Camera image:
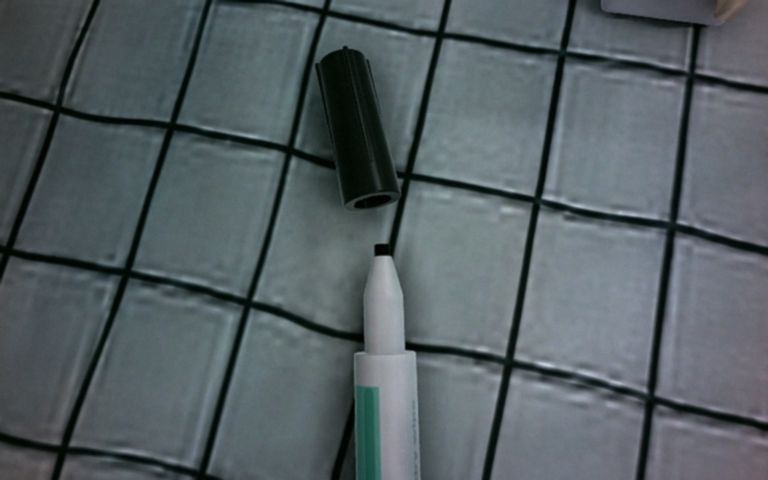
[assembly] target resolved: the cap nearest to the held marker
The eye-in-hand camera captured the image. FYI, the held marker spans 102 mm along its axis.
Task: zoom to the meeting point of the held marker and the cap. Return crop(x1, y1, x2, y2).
crop(280, 160, 470, 350)
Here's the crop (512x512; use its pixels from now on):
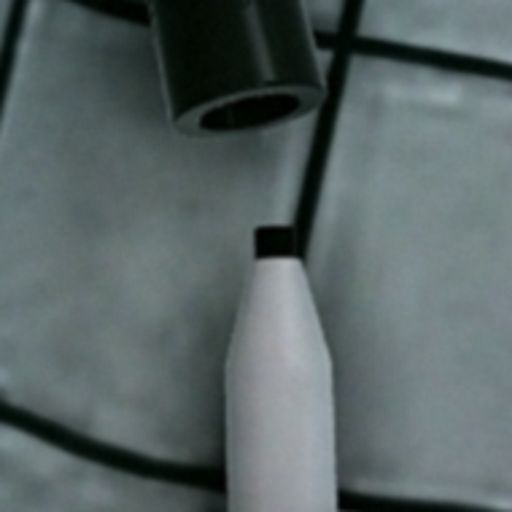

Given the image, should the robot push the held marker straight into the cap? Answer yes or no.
No. Tilt the held marker's tail end 11° to the right, pivoting on its leading end. Move the held marker 1.7 mm away from the viewer. Then guide it straight in.
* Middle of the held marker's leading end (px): x=274, y=228
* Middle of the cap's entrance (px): x=249, y=112
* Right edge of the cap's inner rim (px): x=300, y=101
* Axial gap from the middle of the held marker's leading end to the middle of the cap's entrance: 12.2 mm
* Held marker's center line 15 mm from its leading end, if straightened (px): x=308, y=381
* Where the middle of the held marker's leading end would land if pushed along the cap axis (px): x=248, y=108
